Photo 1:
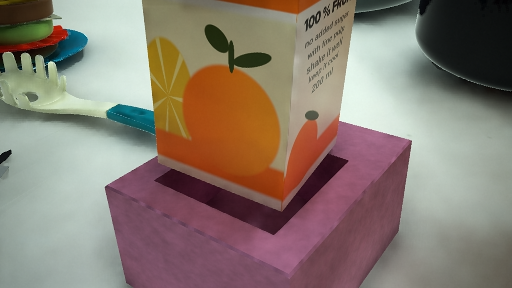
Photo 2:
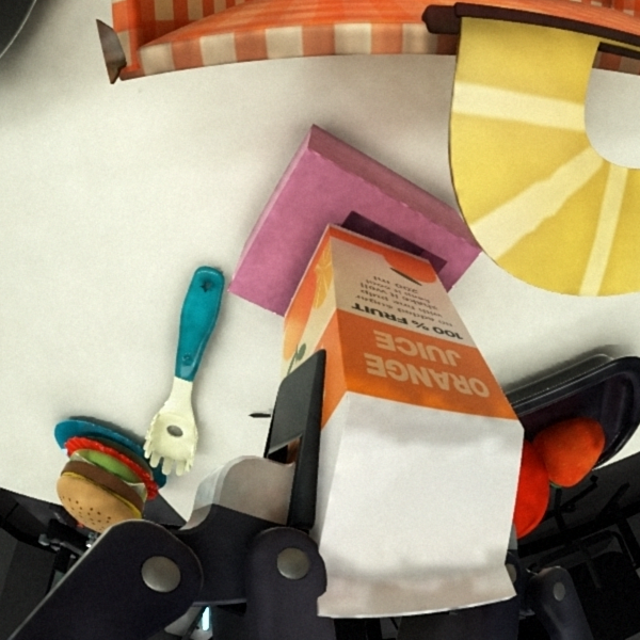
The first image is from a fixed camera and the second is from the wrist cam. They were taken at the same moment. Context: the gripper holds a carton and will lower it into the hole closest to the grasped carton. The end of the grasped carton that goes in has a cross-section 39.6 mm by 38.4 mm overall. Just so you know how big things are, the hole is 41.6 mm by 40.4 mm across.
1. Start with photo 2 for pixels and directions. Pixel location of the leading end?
(355, 288)

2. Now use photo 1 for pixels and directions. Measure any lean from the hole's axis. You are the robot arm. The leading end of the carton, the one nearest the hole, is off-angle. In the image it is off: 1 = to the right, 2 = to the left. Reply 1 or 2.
2

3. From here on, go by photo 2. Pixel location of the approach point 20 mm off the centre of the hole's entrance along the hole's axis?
(374, 316)

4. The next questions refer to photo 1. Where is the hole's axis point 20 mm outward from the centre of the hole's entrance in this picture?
(251, 106)

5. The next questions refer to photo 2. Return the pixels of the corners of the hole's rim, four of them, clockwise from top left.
(351, 208), (447, 261), (383, 339), (291, 299)

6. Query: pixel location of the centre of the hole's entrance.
(368, 281)

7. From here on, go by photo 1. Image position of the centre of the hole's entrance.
(253, 170)

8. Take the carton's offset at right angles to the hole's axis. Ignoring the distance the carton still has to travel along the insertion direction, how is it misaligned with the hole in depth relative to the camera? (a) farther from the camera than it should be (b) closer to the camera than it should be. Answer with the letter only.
a

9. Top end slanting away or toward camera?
toward

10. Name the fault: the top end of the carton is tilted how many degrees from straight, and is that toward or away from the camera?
3 degrees toward the camera

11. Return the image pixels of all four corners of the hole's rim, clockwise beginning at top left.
(151, 180), (240, 125), (351, 160), (273, 235)

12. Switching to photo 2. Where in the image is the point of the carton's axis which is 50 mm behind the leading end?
(377, 390)

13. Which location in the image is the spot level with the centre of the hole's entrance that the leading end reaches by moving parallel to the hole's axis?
(354, 284)

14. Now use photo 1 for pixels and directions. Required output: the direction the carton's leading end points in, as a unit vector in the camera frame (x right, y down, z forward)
[-0.03, 0.84, 0.54]

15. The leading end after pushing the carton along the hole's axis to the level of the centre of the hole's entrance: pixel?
(251, 161)

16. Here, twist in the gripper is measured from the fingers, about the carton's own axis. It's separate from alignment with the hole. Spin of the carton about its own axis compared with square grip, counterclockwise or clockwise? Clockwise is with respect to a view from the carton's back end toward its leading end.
counterclockwise

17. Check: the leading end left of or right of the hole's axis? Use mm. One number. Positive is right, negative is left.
-1

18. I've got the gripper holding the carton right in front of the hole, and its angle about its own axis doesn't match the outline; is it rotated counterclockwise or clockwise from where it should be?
It's rotated 7° counterclockwise from where it should be.

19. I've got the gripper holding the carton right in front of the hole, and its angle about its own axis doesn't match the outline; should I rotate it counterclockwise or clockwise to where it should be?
Rotate it 7° clockwise.

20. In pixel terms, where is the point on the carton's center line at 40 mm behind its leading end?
(256, 18)

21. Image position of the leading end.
(251, 152)

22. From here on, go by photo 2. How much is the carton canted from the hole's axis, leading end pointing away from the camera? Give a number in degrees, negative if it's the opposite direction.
4
